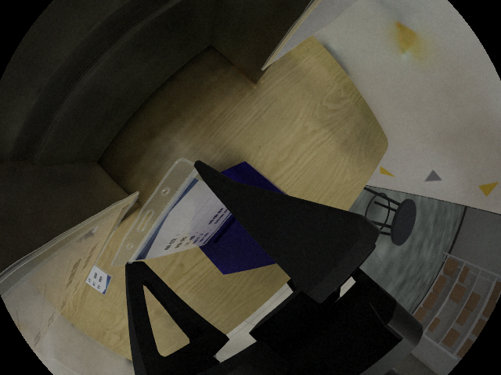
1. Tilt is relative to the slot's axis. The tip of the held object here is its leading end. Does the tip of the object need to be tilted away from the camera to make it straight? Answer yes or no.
no
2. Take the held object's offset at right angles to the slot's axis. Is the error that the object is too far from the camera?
No
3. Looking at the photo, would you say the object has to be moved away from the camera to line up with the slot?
Yes
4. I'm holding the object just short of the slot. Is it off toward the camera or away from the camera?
It's off toward the camera.
